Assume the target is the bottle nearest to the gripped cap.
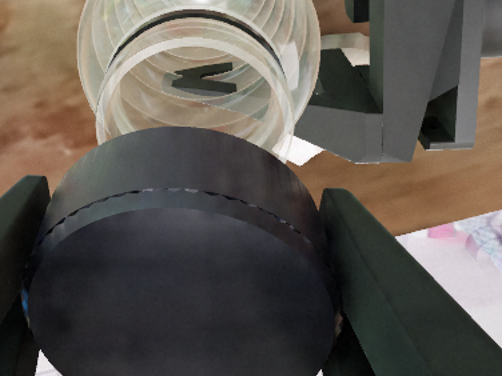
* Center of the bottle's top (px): (192, 131)
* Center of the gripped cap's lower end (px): (181, 242)
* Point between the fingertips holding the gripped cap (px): (181, 210)
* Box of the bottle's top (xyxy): [95, 37, 294, 215]
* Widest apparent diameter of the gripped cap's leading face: 278 px
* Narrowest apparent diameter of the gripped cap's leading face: 211 px
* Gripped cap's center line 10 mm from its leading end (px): (178, 300)
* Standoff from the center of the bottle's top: 27.8 mm
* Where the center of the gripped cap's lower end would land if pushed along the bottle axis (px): (186, 149)
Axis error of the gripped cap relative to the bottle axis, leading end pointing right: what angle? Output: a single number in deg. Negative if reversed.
0
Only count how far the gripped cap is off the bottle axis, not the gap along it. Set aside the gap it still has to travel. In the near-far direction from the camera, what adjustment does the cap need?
Move it nearer the camera.
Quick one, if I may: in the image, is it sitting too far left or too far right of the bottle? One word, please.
left
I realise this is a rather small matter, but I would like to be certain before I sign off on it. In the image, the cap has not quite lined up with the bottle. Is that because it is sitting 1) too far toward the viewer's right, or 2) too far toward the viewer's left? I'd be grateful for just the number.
2
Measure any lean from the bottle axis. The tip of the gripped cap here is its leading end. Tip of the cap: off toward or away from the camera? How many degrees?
Toward, 6°
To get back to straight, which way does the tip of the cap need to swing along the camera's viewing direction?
Away from the camera
